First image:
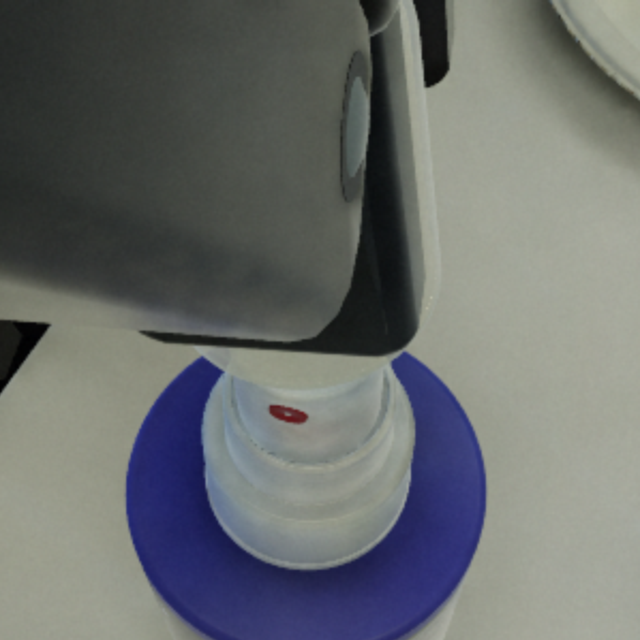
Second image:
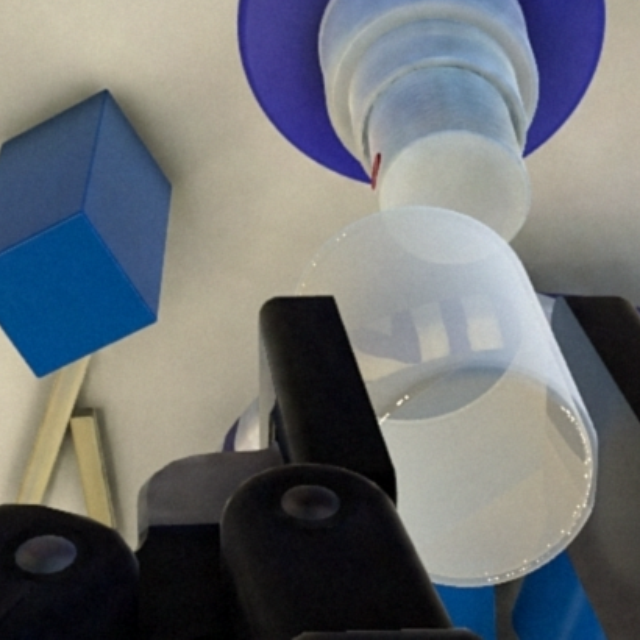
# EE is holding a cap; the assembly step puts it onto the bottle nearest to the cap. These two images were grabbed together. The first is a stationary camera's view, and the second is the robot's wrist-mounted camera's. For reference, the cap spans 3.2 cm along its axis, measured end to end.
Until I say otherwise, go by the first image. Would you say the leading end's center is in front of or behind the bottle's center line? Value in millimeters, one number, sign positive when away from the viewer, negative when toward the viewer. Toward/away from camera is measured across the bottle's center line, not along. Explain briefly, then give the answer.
The first image: leading end at (305, 273), bottle at (308, 326)
The second image: leading end at (411, 318), bottle at (453, 200)
Let g be the gap along the axis, d the offset away from the first image's camera, and s the offset to the right in the first image
s ≈ -0.2 mm
In the first image it looks 4.8 mm out along the axis: 0.43 g + 0.91 d = 4.8
In the second image it looks -6.2 mm across the axis (right is positive): 1.0 d - 0.07 s = -6.2
Solving: g = 24.3 mm, d = -6.2 mm
Answer: -6.2
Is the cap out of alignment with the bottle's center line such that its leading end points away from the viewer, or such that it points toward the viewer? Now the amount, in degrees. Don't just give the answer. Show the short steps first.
If it were straight, the cap would be seen about 27° from end-on
It's seen about 34° from end-on
Its rear end leans 34 - 27 = 7° away from the viewer, so its leading end points toward the viewer
Answer: toward, 7 deg
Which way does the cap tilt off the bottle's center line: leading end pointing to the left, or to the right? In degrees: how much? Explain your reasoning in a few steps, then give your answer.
Leading end at (305, 273)
10 mm back along its center line: (294, 206)
If it were straight, that would be at (305, 218)
The difference has a component of 10.4 px to the left
At about 12.02 px/mm, that's 10.4 / 12.02 = 0.9 mm
Its rear end leans asin(0.9 / 10) = 5° that way, so its leading end points to the right
Answer: right, 5 deg
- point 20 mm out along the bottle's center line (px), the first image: (307, 237)
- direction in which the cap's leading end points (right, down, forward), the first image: [-0.03, 0.47, 0.88]
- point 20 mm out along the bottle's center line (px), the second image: (470, 290)
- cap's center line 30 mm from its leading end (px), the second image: (472, 471)
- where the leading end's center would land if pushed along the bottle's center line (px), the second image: (397, 204)
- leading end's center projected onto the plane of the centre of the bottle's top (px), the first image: (306, 379)
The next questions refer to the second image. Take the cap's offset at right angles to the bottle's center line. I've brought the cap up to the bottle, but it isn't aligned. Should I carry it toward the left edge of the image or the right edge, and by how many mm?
The right edge, 6.2 mm
